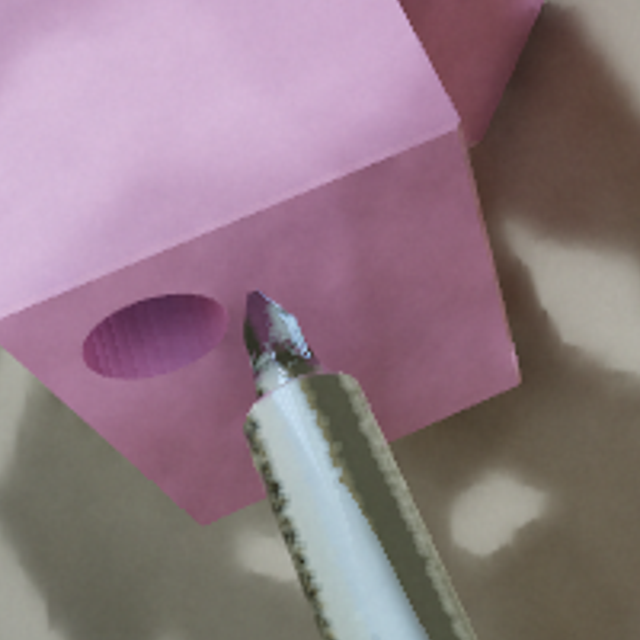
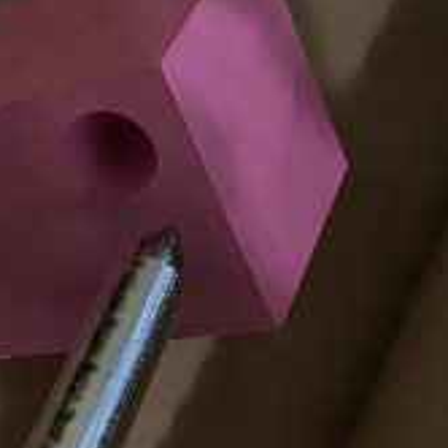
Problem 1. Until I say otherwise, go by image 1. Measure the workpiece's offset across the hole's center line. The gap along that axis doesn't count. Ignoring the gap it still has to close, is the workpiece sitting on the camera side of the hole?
Yes
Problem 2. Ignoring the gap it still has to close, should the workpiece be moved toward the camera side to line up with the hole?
No
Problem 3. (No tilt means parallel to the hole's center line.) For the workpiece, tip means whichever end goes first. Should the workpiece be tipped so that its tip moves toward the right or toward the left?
Its tip should move toward the right.
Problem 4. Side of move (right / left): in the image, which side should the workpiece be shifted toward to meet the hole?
Left
